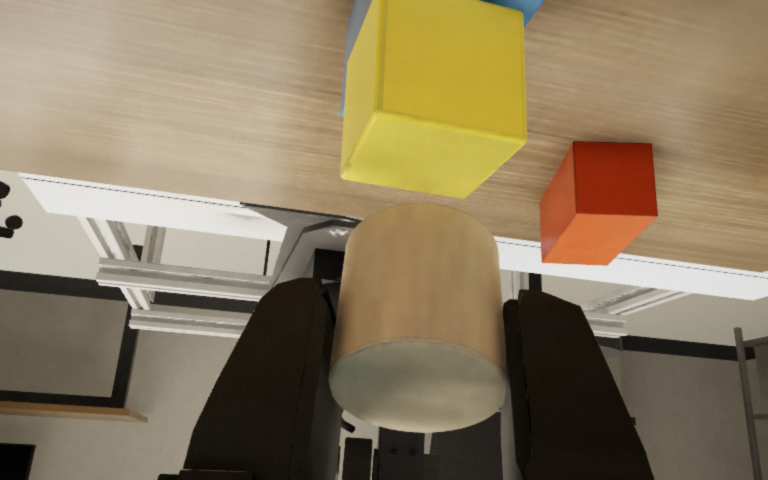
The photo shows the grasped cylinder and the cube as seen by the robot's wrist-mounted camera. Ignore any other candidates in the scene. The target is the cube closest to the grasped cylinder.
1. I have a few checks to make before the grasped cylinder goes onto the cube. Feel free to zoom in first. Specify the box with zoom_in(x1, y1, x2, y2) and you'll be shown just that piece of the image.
zoom_in(200, 50, 630, 480)
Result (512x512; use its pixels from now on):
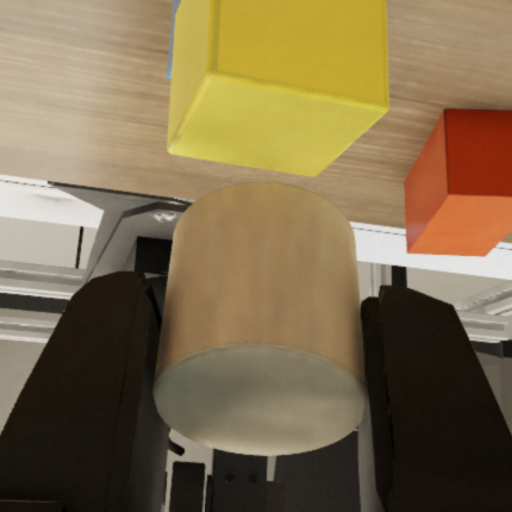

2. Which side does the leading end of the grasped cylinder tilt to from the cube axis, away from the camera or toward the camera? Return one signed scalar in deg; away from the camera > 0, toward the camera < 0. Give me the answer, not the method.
24

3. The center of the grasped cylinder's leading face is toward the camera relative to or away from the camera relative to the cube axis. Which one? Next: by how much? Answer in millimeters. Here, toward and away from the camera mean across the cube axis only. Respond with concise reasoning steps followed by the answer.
Leading end at (263, 245), cube at (269, 134)
Gap along the axis ≈ 17.2 mm
Pushed straight on, it lands at (266, 151)
Its miss has a component of 17.0 px away from the camera
Scale that way ≈ 2.57 px/mm
Offset = 17.0 / 2.57 = 6.6 mm
=> away, 6.6 mm

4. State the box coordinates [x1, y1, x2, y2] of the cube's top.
[163, 74, 394, 179]

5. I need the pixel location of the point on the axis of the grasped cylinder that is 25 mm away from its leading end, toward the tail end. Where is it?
(258, 376)

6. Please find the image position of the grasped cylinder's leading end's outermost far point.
(261, 300)

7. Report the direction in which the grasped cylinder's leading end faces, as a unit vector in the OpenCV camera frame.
[0.07, -0.73, 0.68]

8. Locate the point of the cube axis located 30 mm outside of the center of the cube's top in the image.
(264, 312)

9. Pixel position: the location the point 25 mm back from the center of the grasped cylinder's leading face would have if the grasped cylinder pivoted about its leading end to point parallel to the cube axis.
(258, 399)

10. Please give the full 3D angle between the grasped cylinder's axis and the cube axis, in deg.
24°
